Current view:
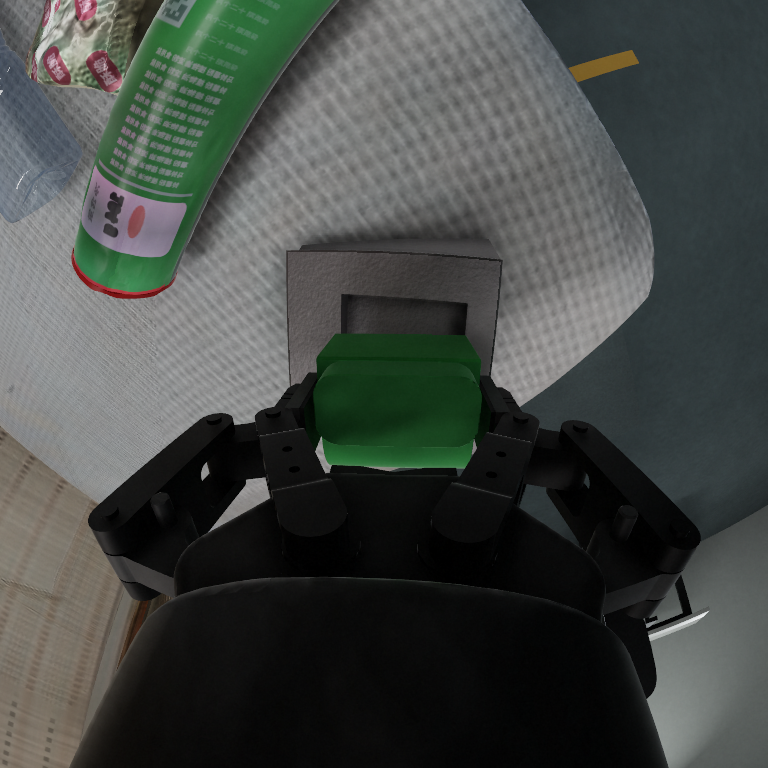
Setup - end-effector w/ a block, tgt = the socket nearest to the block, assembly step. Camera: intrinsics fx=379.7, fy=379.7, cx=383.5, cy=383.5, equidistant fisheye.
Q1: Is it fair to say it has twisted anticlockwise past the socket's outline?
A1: Yes
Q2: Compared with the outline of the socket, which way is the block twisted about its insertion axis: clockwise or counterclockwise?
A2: It's twisted counterclockwise.
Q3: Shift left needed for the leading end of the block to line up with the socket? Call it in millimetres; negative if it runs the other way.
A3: +2.6
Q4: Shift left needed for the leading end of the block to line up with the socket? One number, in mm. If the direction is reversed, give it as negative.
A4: +2.6
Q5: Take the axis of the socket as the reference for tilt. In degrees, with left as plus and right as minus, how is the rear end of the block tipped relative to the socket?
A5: -10.3°
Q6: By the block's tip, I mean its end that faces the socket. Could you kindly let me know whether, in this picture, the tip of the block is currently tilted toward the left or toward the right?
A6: The tip is tilted toward the left.
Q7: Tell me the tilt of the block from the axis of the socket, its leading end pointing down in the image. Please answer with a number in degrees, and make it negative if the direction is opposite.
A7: -0.8
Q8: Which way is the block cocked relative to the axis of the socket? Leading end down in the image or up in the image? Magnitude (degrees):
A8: up, 0.8 degrees
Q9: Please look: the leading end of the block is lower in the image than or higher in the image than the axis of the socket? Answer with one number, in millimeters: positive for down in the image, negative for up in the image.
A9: +14.4
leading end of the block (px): (399, 393)
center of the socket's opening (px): (399, 357)
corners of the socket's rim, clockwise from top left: (341, 293), (467, 303), (455, 419), (340, 404)
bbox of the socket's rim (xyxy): [340, 293, 467, 419]
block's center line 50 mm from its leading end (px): (396, 445)
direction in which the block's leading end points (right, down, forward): [0.06, -0.35, 0.93]
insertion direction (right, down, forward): [0.24, -0.33, 0.91]
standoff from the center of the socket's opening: 11.7 mm
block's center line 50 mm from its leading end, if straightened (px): (372, 441)
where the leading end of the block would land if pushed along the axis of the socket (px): (404, 385)
